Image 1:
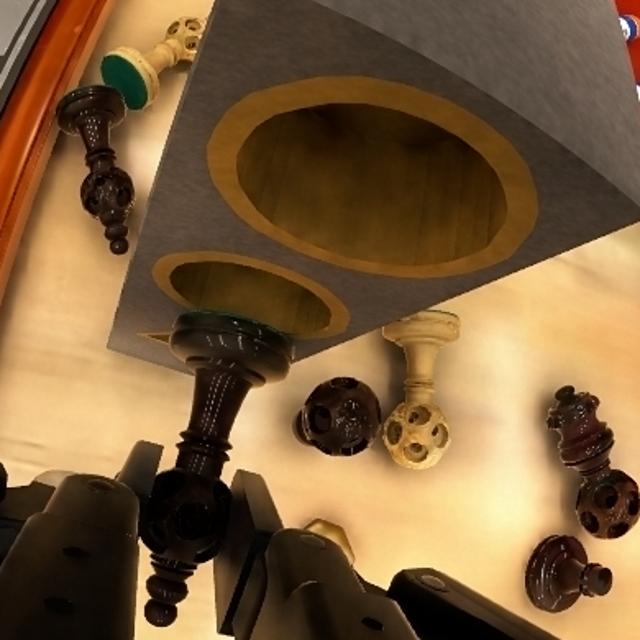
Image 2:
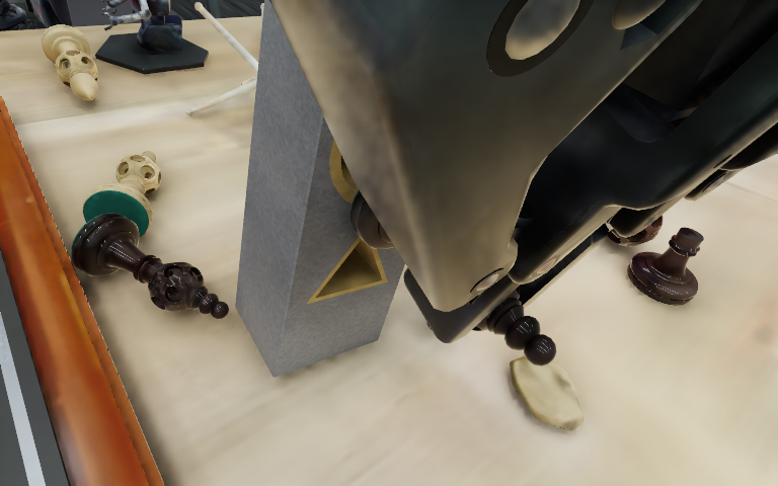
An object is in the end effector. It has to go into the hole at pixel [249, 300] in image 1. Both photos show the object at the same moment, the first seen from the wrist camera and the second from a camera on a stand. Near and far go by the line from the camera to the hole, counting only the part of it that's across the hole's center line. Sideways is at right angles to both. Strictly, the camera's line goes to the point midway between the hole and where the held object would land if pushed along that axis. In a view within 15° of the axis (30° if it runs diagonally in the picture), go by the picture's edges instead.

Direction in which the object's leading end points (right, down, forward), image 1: [0.27, -0.95, 0.16]
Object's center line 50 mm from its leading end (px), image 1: x=176, y=549
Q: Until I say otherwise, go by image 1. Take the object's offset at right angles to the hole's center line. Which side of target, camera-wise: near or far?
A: Far.
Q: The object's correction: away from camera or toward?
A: Toward the camera.
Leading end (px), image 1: x=236, y=332
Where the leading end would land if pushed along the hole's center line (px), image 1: x=239, y=324
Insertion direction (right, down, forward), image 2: [-0.56, -0.60, 0.58]
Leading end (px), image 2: x=387, y=199
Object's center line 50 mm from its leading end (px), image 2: x=495, y=309
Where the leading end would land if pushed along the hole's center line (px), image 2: x=383, y=196
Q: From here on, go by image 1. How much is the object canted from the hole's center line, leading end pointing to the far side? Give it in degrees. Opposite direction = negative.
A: -1
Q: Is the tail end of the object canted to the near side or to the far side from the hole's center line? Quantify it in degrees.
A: Far side, 1 degree
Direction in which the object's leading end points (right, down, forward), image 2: [-0.55, -0.61, 0.58]
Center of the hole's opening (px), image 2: x=390, y=148
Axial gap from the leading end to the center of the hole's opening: 0.0020 m
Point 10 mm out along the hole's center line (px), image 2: x=410, y=165
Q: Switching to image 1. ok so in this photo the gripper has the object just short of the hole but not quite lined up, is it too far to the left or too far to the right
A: too far to the left
